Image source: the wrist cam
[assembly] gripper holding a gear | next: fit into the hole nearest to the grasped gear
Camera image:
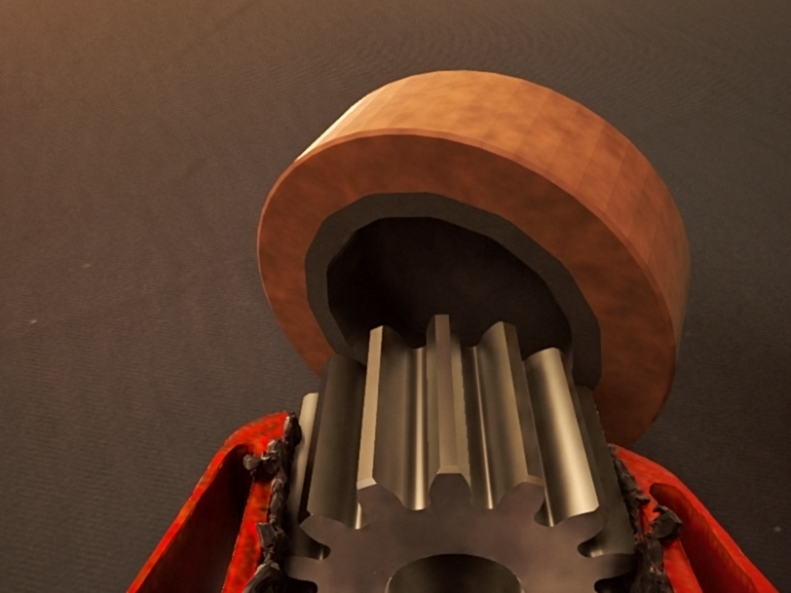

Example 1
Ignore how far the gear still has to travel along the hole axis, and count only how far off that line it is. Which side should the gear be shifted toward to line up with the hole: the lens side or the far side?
the far side
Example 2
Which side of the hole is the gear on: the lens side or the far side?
the lens side
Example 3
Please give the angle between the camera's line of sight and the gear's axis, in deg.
47
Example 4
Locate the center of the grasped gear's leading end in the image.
(446, 428)
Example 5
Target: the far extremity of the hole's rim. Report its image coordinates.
(408, 396)
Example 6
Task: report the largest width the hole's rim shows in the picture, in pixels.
264
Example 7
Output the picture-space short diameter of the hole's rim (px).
176
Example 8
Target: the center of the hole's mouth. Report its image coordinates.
(441, 325)
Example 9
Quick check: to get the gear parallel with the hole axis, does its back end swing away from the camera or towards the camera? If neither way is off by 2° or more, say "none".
away
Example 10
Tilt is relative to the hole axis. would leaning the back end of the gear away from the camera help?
yes
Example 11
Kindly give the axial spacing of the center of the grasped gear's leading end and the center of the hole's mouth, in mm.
20.2
